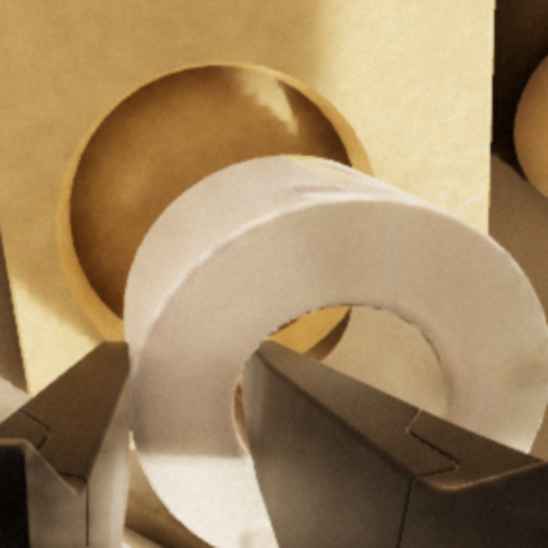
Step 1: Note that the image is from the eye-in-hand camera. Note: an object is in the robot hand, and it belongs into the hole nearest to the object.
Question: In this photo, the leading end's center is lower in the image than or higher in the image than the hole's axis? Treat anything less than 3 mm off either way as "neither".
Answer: lower
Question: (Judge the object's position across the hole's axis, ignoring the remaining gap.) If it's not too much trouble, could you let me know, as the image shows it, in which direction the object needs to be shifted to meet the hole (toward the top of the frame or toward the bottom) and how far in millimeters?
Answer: Toward the top of the frame, 14.1 mm
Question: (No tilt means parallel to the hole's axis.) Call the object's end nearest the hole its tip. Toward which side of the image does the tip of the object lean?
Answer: Left
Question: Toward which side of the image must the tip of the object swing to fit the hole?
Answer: Right
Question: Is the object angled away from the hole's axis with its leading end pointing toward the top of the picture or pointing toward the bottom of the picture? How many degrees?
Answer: up, 3°
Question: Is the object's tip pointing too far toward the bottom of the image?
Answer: No
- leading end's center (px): [275, 310]
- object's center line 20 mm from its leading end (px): [300, 348]
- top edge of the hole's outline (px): [222, 61]
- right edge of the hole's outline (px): [378, 234]
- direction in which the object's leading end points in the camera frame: [0.02, -0.36, 0.93]
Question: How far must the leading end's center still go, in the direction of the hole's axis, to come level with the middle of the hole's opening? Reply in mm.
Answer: Can't tell exactly when looking along the axis: roughly 0 to 10 mm. A side view would settle it.
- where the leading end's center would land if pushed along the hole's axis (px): [271, 300]
